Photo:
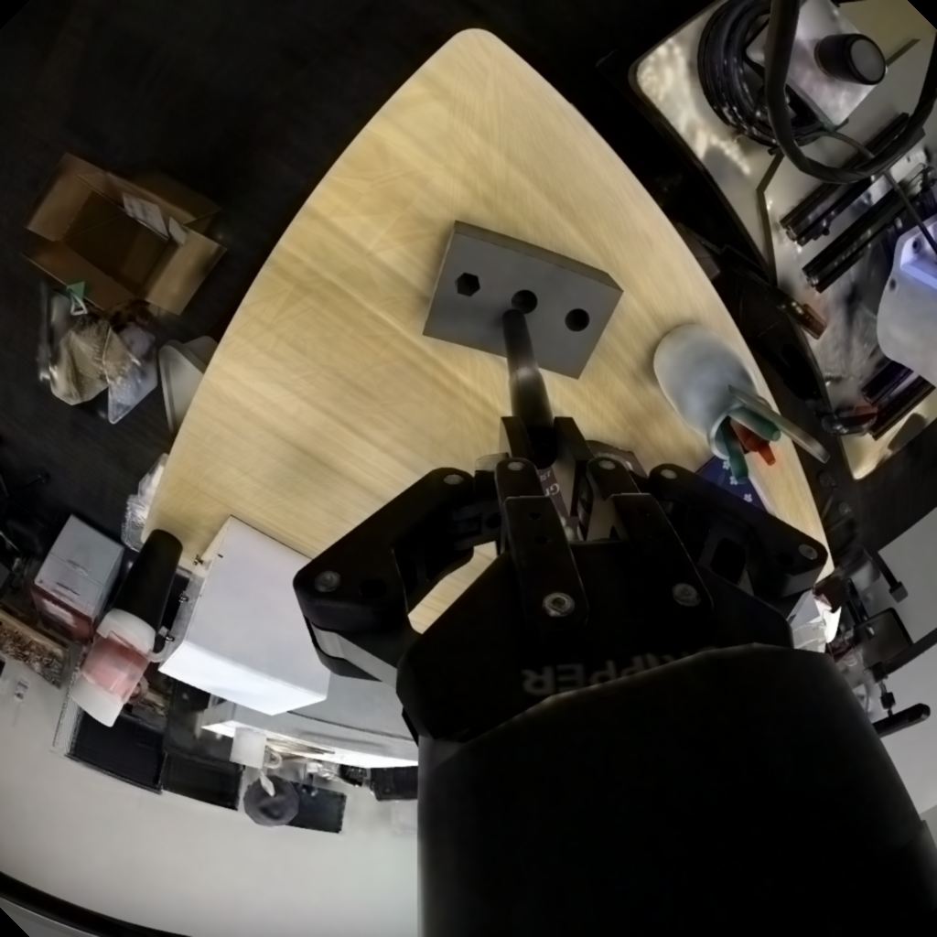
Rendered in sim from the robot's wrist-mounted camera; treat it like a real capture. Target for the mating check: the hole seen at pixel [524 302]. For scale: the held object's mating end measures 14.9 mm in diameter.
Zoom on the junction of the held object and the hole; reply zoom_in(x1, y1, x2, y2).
zoom_in(460, 270, 560, 370)
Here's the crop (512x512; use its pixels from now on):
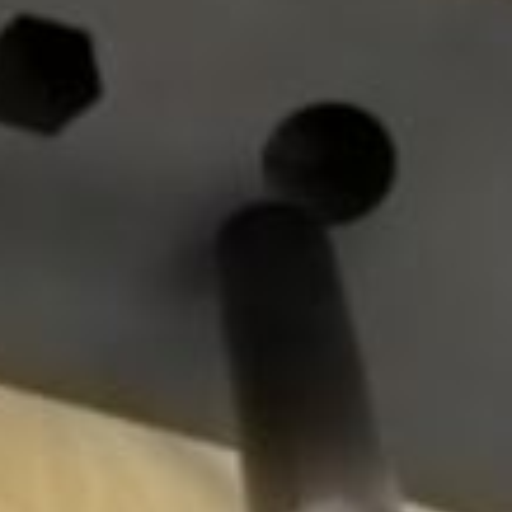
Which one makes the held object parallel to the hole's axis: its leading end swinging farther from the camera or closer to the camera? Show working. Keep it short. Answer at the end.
Leading end at (272, 256)
50 mm back along its center line: (308, 434)
If it were straight, that would be at (319, 450)
The difference has a component of 18.0 px closer to the camera
At about 8.45 px/mm, that's 18.0 / 8.45 = 2.1 mm
Its rear end leans asin(2.1 / 50) = 2° that way, so its leading end points farther from the camera
=> closer
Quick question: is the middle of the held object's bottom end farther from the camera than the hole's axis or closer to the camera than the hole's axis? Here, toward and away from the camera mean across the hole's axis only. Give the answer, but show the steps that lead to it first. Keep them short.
Leading end at (272, 256), hole at (329, 165)
Gap along the axis ≈ 2.8 mm
Pushed straight in, it lands at (269, 247)
Its miss has a component of 63.7 px farther from the camera
Scale that way ≈ 7.44 px/mm
Offset = 63.7 / 7.44 = 8.6 mm
=> farther
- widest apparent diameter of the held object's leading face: 123 px
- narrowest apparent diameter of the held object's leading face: 112 px
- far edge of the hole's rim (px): (345, 224)
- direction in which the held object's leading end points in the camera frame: [0.01, -0.65, 0.76]
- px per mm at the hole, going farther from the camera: 7.5
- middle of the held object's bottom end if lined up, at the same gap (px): (332, 173)
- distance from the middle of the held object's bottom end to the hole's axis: 13.0 mm
